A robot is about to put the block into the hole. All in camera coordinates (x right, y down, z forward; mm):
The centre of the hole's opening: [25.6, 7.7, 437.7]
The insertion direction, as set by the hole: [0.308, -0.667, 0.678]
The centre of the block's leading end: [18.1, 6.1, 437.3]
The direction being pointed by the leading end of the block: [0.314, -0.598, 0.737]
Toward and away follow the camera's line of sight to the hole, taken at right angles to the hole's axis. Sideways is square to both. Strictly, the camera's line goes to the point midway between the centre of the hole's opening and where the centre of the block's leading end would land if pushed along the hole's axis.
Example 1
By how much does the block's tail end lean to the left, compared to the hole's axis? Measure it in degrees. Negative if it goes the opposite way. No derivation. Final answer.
2

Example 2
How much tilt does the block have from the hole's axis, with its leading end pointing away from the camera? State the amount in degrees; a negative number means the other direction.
5

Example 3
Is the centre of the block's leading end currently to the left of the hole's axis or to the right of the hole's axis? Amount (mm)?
7.5 mm left
